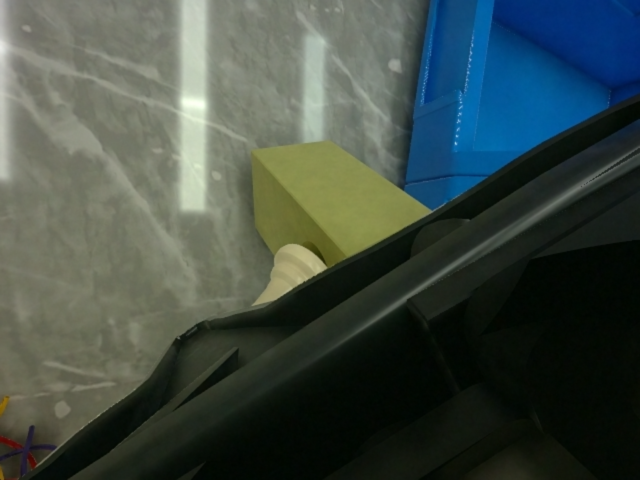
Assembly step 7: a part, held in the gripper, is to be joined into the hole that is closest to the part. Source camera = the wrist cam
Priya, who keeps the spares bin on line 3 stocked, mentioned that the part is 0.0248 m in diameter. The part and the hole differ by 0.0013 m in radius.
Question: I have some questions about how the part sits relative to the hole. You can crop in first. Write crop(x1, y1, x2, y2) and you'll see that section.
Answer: crop(220, 180, 390, 350)
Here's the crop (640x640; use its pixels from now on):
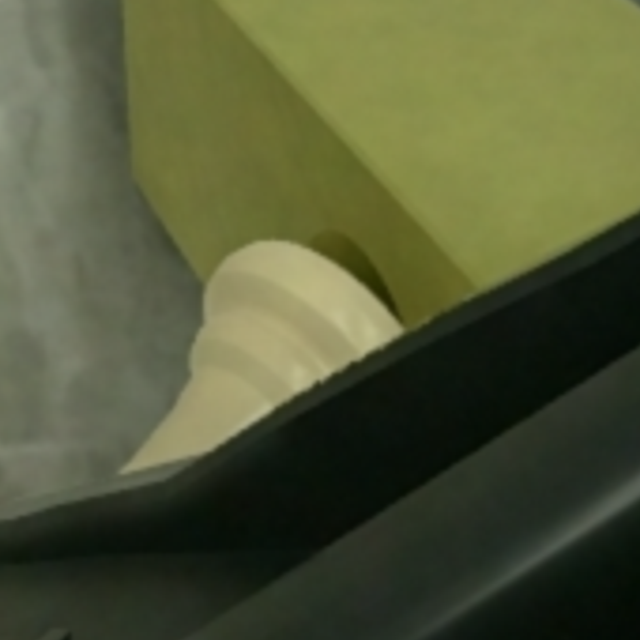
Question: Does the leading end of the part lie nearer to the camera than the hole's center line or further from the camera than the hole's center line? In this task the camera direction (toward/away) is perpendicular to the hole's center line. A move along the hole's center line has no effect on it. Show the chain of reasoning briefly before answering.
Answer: Leading end at [336, 349], hole at [357, 365]
Gap along the axis ≈ 6.4 mm
Pushed straight in, it lands at [399, 331]
Its miss has a component of 49.5 px nearer to the camera
Scale that way ≈ 4.08 px/mm
Offset = 49.5 / 4.08 = 12.1 mm
So: nearer
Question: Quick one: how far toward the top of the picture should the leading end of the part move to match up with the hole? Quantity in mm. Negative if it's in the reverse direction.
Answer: -1.9
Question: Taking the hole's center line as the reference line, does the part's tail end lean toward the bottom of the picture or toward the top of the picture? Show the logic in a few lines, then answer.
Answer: Leading end at [336, 349]
10 mm back along its center line: [258, 421]
If it were straight, that would be at [230, 379]
The difference has a component of 48.0 px toward the bottom of the picture
At about 11.81 px/mm, that's 48.0 / 11.81 = 4.1 mm
Its tail end leans asin(4.1 / 10) = 24° that way, so its leading end points toward the top of the picture
So: down
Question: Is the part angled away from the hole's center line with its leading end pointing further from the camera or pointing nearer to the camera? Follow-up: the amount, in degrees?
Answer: 8° further
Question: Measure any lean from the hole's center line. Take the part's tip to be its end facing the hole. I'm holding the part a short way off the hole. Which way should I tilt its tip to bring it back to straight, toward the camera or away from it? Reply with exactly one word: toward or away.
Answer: toward
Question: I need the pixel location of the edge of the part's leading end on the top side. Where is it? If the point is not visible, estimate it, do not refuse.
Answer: [252, 239]
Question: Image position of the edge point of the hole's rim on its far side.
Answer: [312, 377]
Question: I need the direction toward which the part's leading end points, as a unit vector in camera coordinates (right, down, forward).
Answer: [0.64, -0.56, 0.52]
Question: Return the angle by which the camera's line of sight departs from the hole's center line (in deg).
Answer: 68
